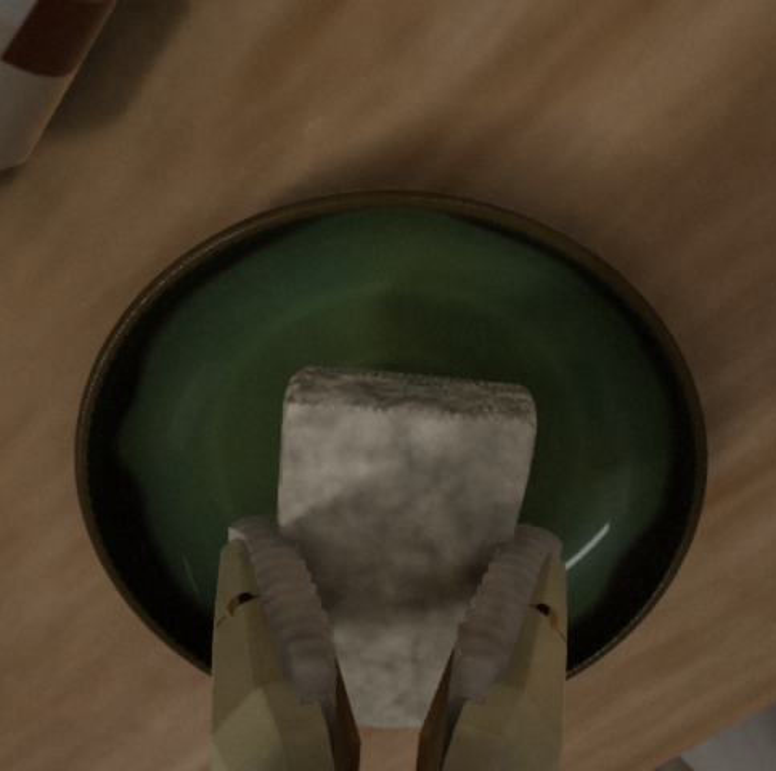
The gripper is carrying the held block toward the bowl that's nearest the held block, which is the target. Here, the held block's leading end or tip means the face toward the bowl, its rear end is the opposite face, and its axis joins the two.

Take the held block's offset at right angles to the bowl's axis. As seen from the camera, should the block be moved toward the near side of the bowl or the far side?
near

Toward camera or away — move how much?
3 mm toward the camera.

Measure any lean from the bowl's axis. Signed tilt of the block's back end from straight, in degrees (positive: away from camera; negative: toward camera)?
-4°

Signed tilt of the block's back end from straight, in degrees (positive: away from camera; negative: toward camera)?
-4°
